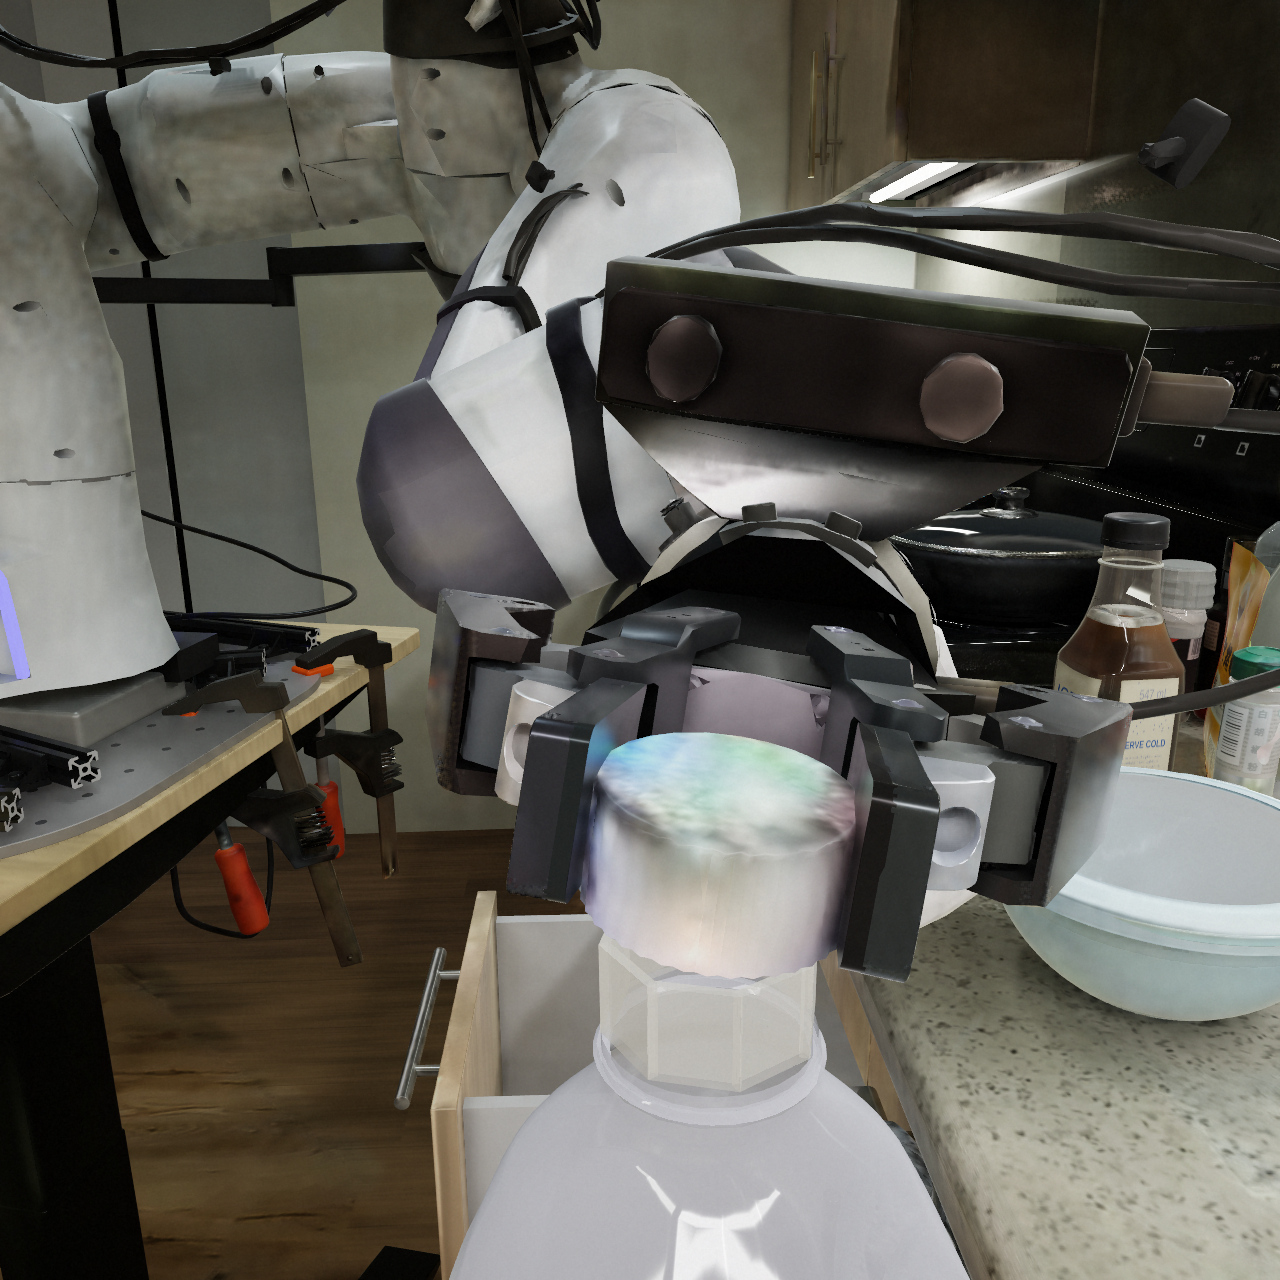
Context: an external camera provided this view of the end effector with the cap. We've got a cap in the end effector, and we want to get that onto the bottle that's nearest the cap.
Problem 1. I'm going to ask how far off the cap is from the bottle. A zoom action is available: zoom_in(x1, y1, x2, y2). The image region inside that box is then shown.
zoom_in(530, 690, 980, 1140)
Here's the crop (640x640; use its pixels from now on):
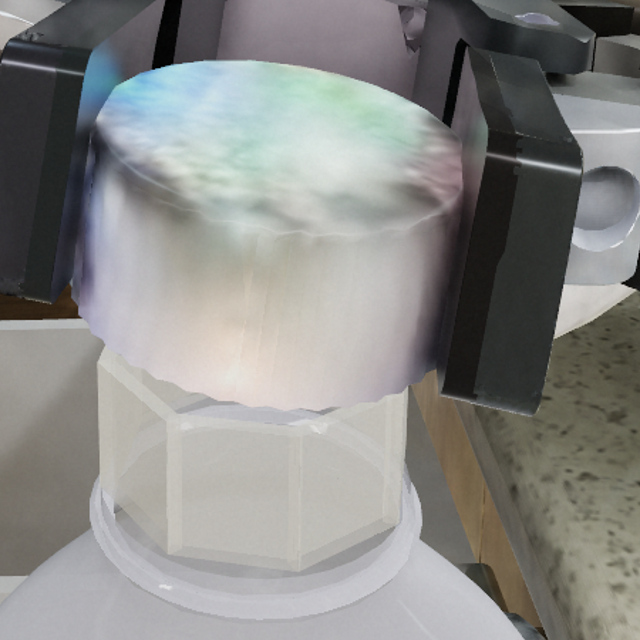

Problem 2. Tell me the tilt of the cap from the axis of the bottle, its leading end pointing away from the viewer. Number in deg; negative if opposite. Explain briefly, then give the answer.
If it were straight, the cap would be seen about 61° from end-on
It's seen about 60° from end-on
Its tail end leans 61 - 60 = 1° toward the viewer, so its leading end points away from the viewer
=> 1

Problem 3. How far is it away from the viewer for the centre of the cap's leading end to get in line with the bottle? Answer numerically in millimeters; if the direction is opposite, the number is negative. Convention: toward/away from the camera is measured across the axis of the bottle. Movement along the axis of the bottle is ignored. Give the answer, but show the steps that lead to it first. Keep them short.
Leading end at (259, 297), bottle at (255, 345)
Gap along the axis ≈ 4.5 mm
Pushed straight on, it lands at (259, 342)
Its miss has a component of 2.4 px away from the viewer
Scale that way ≈ 5.96 px/mm
Offset = 2.4 / 5.96 = 0.4 mm
=> -0.4

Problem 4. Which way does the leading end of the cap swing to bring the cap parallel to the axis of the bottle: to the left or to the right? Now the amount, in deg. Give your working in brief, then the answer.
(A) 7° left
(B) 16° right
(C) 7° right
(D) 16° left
Leading end at (259, 297)
10 mm back along its center line: (273, 195)
If it were straight, that would be at (260, 192)
The difference has a component of 13.4 px to the right
At about 11.63 px/mm, that's 13.4 / 11.63 = 1.2 mm
Its tail end leans asin(1.2 / 10) = 7° that way, so its leading end points to the left
=> C

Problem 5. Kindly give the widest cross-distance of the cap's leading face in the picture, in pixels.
385 px

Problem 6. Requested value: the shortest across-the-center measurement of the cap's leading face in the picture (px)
201 px

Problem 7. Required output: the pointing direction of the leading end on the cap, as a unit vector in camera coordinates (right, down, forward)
[-0.10, 0.95, 0.30]

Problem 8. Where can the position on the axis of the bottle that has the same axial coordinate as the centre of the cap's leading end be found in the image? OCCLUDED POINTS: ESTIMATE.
(256, 299)
